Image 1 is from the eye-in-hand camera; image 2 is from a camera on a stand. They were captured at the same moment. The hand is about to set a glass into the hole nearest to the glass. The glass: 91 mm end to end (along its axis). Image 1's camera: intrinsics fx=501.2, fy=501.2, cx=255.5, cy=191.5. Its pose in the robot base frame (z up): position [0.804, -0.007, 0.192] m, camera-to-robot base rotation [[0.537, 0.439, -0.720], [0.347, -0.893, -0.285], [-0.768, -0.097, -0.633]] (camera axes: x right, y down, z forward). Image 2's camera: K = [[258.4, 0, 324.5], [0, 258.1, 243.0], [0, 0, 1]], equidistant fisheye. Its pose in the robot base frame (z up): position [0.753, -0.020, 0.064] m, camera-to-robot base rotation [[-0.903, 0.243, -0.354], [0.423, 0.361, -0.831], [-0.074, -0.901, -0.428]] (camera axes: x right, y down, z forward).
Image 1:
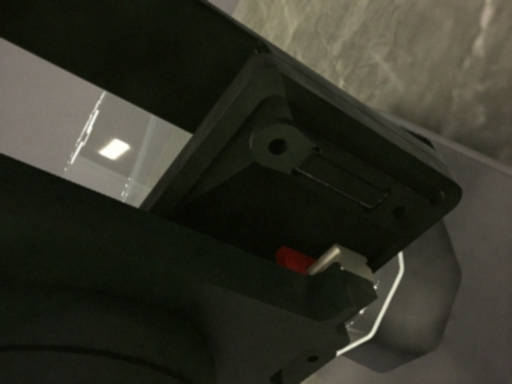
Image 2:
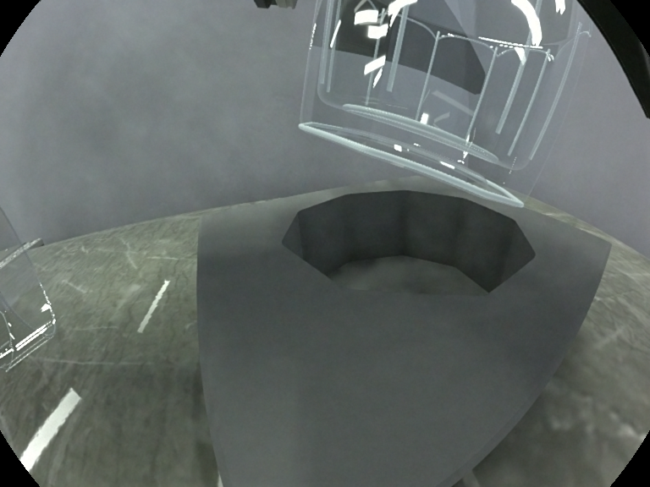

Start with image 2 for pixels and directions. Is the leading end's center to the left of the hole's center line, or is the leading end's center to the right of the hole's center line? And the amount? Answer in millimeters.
0.3 mm right
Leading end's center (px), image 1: (334, 269)
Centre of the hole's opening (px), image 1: (368, 269)
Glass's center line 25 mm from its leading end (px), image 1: (279, 247)
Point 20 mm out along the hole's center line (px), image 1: (332, 269)
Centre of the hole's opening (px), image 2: (409, 220)
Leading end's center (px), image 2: (412, 158)
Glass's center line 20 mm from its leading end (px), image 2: (433, 90)
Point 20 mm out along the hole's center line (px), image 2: (411, 151)
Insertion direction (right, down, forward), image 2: [0.07, 0.90, 0.43]
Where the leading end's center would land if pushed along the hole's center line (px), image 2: (410, 220)
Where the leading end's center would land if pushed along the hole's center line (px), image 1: (366, 269)
